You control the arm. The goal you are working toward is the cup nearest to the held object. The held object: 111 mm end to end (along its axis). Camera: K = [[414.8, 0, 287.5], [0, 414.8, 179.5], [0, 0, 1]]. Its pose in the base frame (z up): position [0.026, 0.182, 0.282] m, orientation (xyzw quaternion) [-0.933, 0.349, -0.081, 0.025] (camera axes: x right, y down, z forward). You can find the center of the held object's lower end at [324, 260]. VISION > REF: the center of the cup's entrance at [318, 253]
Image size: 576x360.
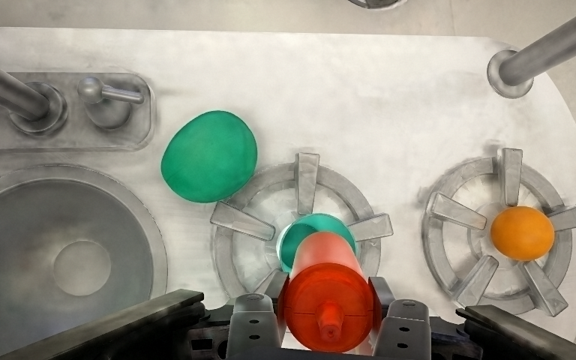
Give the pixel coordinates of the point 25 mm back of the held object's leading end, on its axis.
[325, 270]
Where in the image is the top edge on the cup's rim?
[318, 214]
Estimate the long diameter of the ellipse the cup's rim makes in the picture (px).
77
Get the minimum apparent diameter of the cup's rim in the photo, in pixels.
74
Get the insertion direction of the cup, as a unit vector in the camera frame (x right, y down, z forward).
[-0.13, 0.10, 0.99]
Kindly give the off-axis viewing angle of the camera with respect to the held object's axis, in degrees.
12
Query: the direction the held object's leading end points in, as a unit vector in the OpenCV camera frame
[0.07, -0.02, 1.00]
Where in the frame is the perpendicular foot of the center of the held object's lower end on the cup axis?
[322, 254]
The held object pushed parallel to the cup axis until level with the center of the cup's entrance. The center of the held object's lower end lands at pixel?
[320, 259]
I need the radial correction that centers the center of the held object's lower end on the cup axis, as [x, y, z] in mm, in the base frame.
[1.5, 3.5, 0.0]
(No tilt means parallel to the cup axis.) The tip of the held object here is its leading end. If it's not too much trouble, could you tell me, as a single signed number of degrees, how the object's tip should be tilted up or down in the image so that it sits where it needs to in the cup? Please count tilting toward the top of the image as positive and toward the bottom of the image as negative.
-7°
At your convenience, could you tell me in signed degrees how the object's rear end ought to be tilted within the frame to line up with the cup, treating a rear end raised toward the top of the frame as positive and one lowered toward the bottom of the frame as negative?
+7°
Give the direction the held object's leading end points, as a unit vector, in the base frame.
[0.23, -0.04, -0.97]
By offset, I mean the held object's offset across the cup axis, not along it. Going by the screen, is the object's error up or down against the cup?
The error is down on the screen.
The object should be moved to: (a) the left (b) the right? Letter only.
a
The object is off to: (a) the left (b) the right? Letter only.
b
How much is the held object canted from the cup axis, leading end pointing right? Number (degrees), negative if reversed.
12
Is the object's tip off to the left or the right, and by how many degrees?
The right, 12°
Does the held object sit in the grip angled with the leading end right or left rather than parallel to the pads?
Left
